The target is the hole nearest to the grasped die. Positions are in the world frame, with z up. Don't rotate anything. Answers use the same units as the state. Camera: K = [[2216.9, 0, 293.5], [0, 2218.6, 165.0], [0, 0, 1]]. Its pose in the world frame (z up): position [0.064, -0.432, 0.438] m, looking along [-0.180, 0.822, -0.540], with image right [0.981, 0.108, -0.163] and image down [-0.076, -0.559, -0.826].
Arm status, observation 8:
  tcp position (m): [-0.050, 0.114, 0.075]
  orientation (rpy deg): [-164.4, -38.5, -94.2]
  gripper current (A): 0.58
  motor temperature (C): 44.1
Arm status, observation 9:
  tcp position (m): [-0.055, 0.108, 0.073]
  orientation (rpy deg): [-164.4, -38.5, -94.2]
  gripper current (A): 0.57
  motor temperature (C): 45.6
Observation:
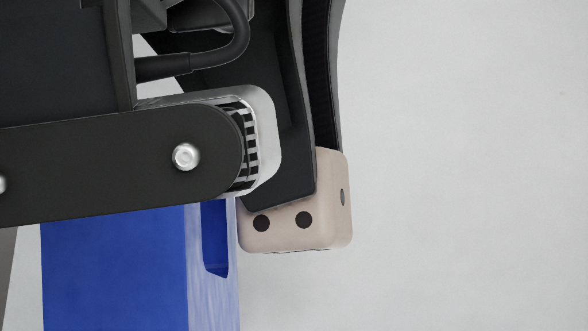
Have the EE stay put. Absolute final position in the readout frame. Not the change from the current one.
[-0.055, 0.108, 0.073]
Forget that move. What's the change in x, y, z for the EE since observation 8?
[-0.005, -0.006, -0.002]
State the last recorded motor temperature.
45.6 C
